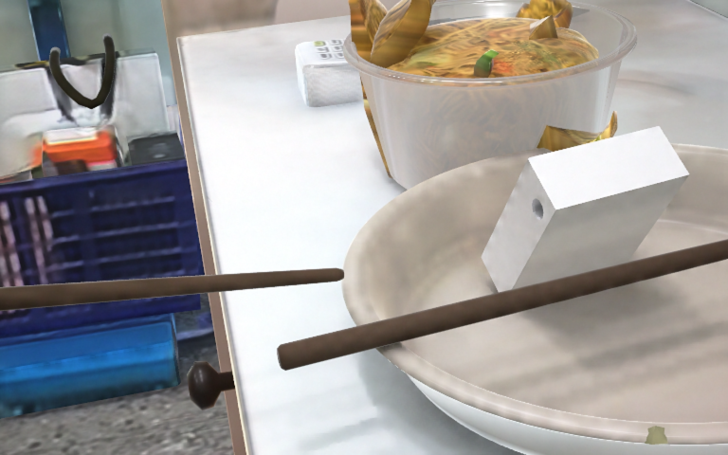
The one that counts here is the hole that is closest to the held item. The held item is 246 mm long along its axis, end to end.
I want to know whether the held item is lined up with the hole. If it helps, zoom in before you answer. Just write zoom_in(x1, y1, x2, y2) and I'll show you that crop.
zoom_in(190, 25, 620, 455)
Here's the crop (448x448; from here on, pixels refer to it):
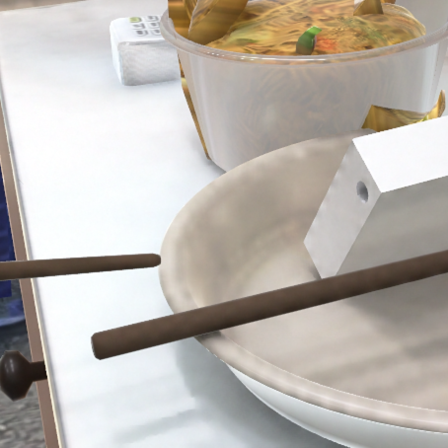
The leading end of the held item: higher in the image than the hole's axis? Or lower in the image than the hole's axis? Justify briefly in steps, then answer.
Leading end at (159, 259), hole at (362, 192)
Gap along the axis ≈ 67.1 mm
Pushed straight in, it lands at (361, 205)
Its miss has a component of 12.9 px down in the image
Scale that way ≈ 3.28 px/mm
Offset = 12.9 / 3.28 = 3.9 mm
So: Lower
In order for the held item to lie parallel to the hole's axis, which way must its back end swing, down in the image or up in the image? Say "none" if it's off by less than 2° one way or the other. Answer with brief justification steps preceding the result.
Leading end at (159, 259)
30 mm back along its center line: (59, 267)
If it were straight, that would be at (59, 286)
The difference has a component of 18.7 px up in the image
At about 3.6 px/mm, that's 18.7 / 3.6 = 5.2 mm
Its back end leans asin(5.2 / 30) = 10° that way, so its leading end points down in the image
So: Down
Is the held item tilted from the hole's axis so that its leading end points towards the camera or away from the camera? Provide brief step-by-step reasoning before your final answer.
If it were straight, the held item would be seen about 73° from end-on
It's seen about 67° from end-on
Its back end leans 73 - 67 = 6° towards the camera, so its leading end points away from the camera
So: Away
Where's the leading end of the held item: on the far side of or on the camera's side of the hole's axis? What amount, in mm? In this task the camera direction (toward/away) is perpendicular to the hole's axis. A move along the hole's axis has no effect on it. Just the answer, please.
Far side, 2.7 mm
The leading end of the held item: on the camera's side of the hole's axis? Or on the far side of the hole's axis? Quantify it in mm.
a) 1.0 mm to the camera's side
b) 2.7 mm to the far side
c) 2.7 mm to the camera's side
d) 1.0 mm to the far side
b
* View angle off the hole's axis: 62°
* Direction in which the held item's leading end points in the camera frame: [0.91, -0.05, 0.41]
